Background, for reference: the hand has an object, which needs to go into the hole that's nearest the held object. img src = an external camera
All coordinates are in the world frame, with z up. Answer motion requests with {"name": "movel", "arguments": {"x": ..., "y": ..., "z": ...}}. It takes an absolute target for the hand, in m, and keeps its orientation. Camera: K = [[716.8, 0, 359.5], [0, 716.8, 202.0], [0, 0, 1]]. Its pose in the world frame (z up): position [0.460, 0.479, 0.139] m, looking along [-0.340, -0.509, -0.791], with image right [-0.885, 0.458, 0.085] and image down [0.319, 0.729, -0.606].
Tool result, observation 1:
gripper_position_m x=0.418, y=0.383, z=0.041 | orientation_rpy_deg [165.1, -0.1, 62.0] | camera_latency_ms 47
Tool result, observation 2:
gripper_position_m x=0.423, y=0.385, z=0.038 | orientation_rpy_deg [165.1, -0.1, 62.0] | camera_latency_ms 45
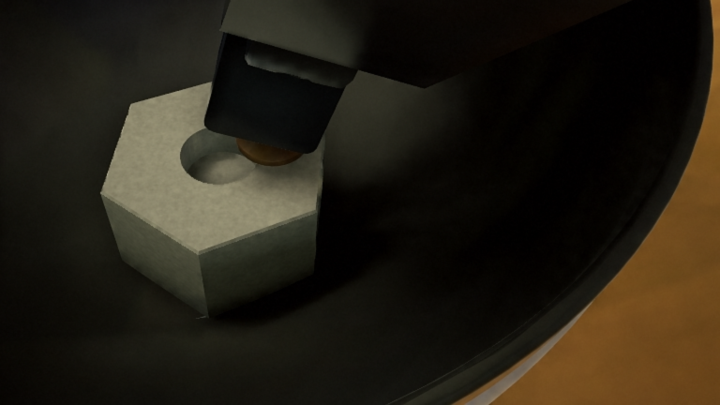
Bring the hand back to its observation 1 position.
{"name": "movel", "arguments": {"x": 0.418, "y": 0.383, "z": 0.041}}
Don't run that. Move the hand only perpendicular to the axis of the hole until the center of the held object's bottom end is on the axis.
{"name": "movel", "arguments": {"x": 0.434, "y": 0.383, "z": 0.038}}
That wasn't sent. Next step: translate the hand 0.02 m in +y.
{"name": "movel", "arguments": {"x": 0.423, "y": 0.405, "z": 0.038}}
